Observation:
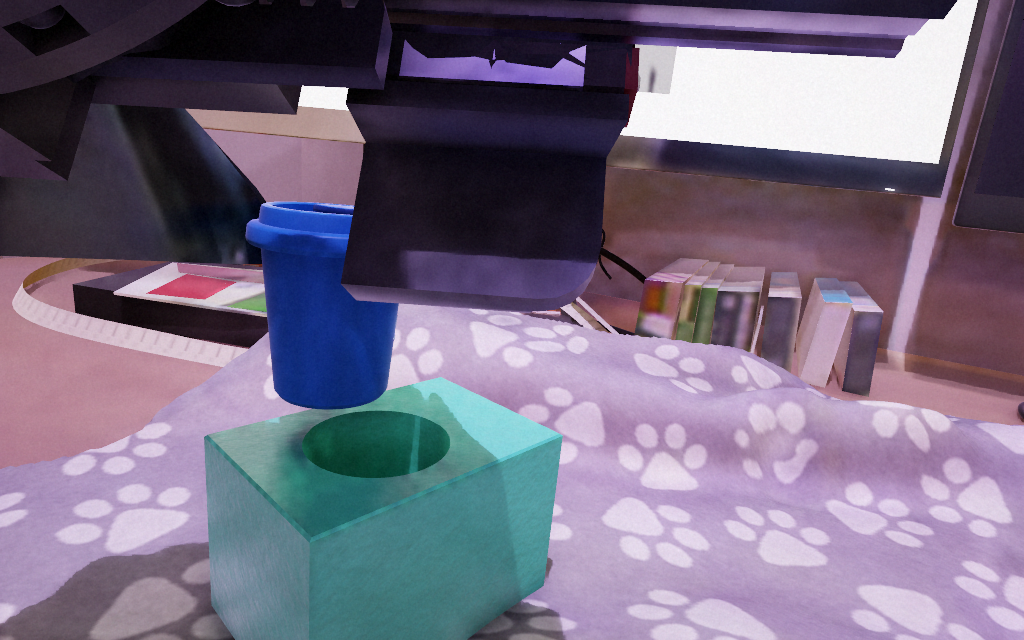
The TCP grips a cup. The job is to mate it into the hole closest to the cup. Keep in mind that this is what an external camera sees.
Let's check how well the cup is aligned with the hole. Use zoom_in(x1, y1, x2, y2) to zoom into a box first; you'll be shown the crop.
zoom_in(110, 200, 550, 640)
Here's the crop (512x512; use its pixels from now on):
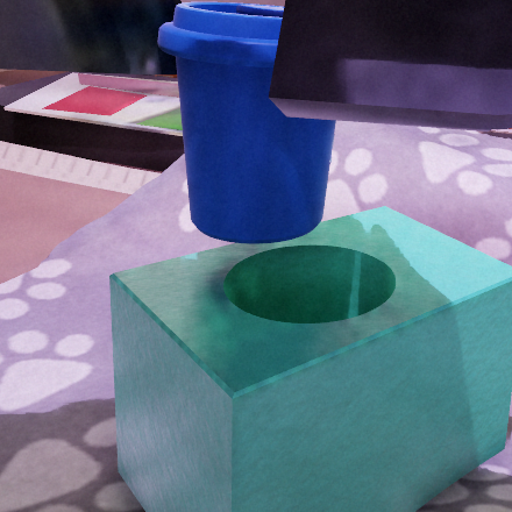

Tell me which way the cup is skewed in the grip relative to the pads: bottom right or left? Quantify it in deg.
Left, 2 deg

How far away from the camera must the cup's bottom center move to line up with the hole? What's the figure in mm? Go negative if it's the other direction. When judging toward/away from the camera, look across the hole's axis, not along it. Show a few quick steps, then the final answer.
Bottom at (258, 220), hole at (312, 279)
Gap along the axis ≈ 7.9 mm
Pushed straight in, it lands at (257, 254)
Its miss has a component of 25.9 px farther from the camera
Scale that way ≈ 2.1 px/mm
Offset = 25.9 / 2.1 = 12.3 mm
=> -12.3

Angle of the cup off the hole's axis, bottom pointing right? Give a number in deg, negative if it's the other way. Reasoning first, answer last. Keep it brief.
Bottom at (258, 220)
30 mm back along its center line: (261, 83)
If it were straight, that would be at (260, 83)
The difference has a component of 1.1 px right
At about 5.12 px/mm, that's 1.1 / 5.12 = 0.2 mm
Its back end leans asin(0.2 / 30) = 0° that way
=> 0

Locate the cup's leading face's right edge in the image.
(322, 221)

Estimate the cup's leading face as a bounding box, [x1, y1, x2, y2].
[190, 199, 322, 246]

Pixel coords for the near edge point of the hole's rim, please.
(314, 323)

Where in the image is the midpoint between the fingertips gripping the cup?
(276, 59)

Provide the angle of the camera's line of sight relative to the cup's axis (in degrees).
69 deg

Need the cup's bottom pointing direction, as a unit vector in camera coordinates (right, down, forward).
[-0.10, 0.97, 0.24]

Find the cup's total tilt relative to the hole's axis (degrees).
1 deg
